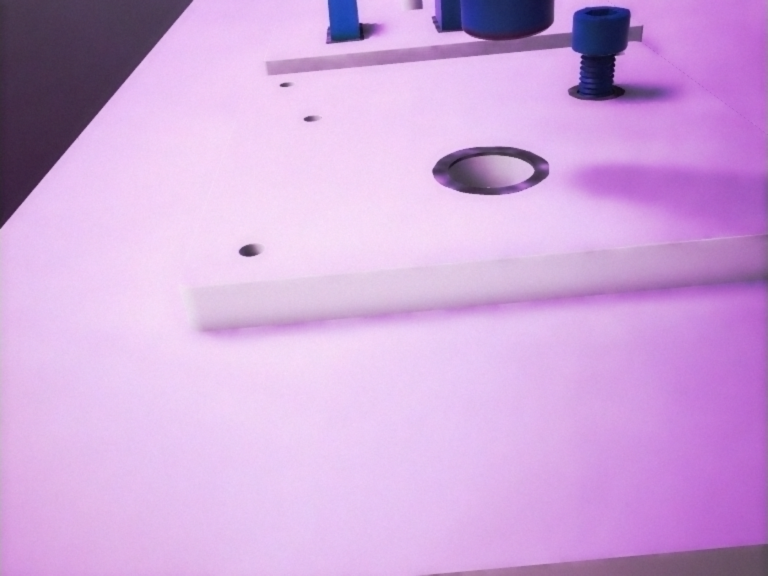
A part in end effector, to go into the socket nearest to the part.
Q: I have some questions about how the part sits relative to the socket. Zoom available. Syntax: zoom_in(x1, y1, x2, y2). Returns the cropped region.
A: zoom_in(390, 0, 660, 270)
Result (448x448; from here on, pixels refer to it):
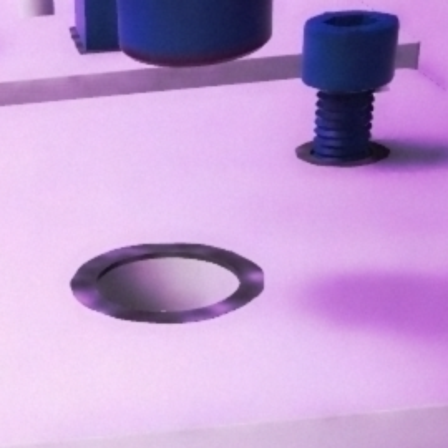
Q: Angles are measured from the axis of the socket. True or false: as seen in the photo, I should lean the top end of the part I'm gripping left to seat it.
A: False
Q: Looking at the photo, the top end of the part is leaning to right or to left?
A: left
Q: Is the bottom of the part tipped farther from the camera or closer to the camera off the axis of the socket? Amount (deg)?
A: Farther, 3.9 deg
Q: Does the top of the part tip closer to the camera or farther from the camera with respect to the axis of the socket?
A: Closer
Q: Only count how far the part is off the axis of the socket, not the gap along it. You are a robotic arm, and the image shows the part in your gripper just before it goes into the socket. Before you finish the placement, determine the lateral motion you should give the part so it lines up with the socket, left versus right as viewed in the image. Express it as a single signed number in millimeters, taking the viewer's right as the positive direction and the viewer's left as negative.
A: -2.8 mm
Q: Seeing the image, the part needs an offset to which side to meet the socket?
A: The left
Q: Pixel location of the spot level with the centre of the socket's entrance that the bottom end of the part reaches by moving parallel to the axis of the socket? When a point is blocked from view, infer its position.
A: [191, 280]
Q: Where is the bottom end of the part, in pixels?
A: [195, 42]
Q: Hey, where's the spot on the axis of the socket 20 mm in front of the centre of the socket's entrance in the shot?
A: [167, 108]
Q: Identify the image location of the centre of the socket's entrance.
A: [167, 280]
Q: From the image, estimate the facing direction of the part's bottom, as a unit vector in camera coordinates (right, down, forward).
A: [0.12, 0.79, 0.60]
